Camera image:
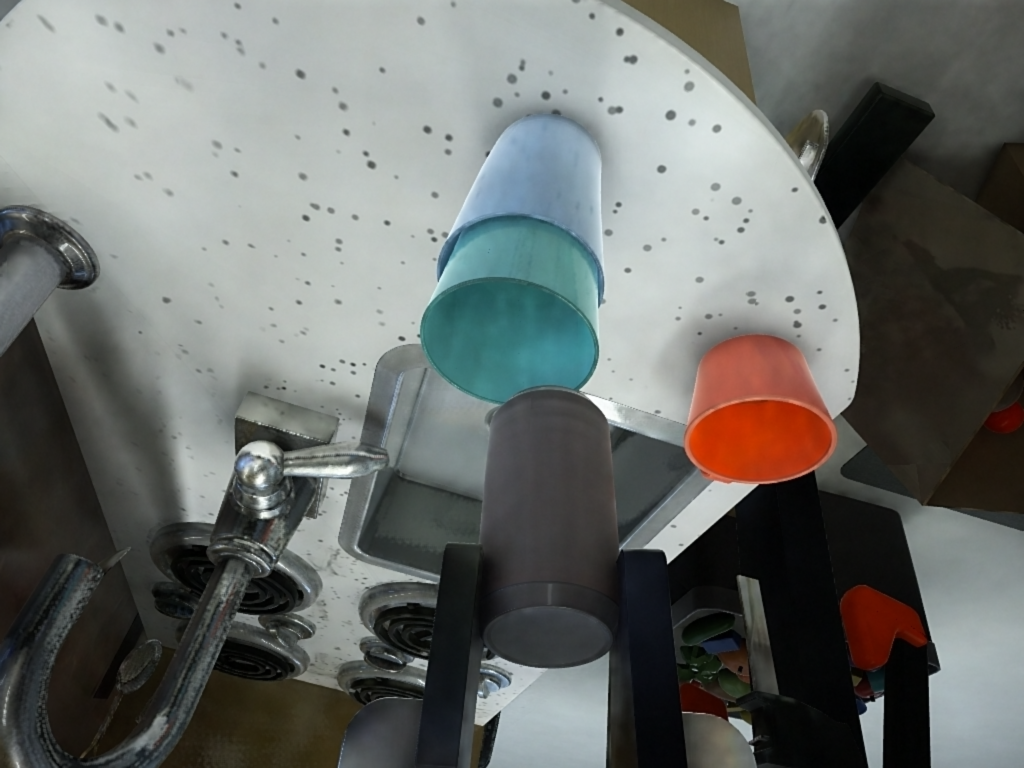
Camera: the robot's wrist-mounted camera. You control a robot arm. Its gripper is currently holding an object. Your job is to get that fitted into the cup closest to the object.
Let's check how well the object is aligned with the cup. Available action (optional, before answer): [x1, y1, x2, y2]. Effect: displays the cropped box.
[350, 170, 890, 710]
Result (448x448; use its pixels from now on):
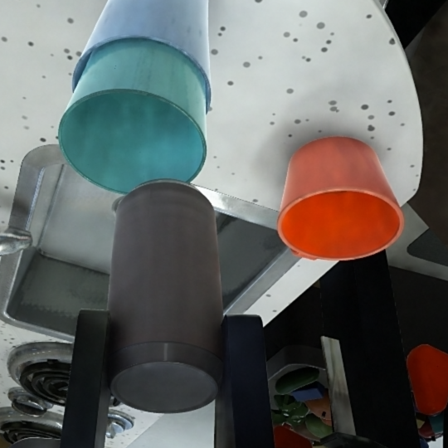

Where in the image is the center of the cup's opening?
(131, 147)

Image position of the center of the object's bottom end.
(165, 208)

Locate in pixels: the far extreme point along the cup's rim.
(125, 191)

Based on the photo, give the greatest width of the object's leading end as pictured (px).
88

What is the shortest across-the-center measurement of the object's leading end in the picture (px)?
61

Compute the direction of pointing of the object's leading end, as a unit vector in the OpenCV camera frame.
[0.04, -0.69, 0.73]

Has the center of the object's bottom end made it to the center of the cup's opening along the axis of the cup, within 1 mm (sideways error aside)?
no

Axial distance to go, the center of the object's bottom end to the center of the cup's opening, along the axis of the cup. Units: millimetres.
25.6 mm

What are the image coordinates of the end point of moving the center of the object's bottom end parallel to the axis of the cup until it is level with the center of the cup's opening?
(174, 144)

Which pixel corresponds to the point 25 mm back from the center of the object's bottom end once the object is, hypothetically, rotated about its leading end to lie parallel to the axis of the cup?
(154, 285)

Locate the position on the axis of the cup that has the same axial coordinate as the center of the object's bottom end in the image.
(117, 210)

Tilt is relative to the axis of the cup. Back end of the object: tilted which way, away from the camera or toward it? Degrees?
Toward the camera, 6°

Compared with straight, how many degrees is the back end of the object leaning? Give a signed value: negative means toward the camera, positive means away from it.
-6°

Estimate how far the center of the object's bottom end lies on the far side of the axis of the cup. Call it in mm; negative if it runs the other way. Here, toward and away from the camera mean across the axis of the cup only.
-4.8

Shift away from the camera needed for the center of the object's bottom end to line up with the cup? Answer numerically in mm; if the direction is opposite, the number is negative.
4.8

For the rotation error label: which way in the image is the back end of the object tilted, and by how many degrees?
Right, 5°

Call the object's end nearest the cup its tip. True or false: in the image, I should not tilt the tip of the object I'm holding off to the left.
True
